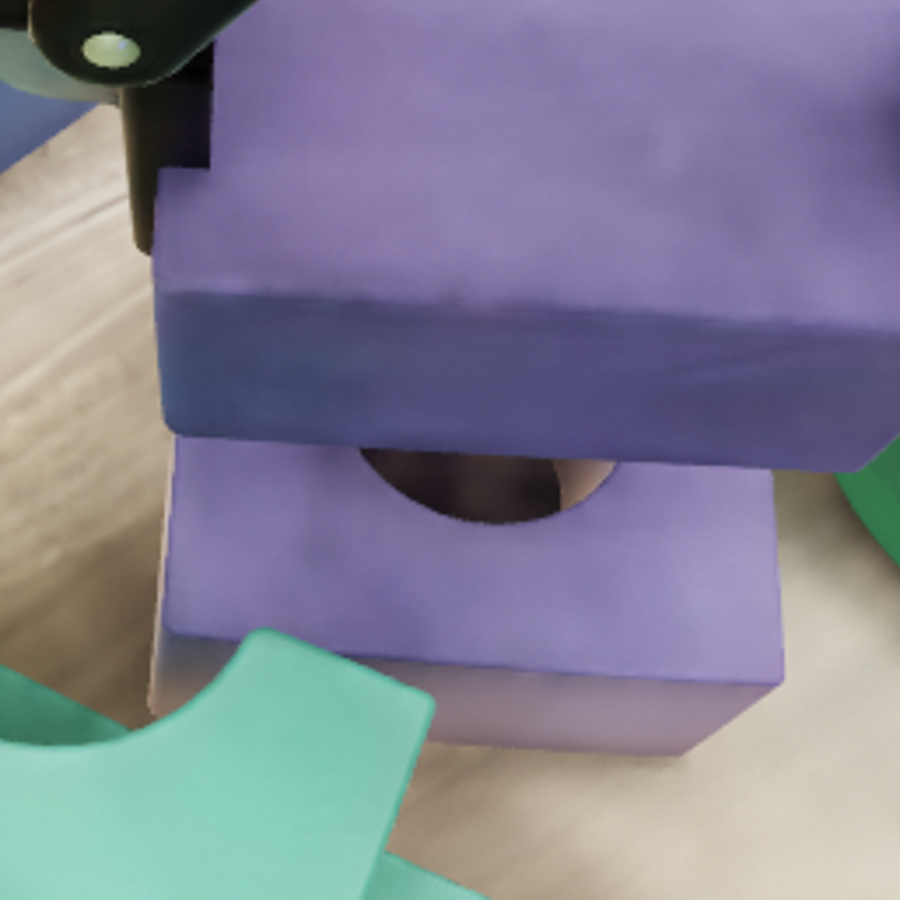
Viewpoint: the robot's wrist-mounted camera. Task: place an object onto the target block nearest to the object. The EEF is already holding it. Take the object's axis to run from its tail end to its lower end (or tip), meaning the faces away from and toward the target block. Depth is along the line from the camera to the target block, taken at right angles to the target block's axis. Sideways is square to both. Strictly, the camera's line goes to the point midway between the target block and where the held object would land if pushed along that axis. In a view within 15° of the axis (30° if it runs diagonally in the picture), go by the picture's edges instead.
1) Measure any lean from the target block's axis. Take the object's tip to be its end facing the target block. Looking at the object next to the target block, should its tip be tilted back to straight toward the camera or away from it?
Its tip should be tilted back toward the camera.
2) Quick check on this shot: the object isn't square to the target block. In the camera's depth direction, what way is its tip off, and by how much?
Away from the camera, 6°
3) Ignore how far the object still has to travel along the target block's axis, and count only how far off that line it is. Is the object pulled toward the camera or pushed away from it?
pulled
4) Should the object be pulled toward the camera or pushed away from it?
pushed
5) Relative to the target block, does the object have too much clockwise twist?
No.
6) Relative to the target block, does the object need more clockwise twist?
Yes.
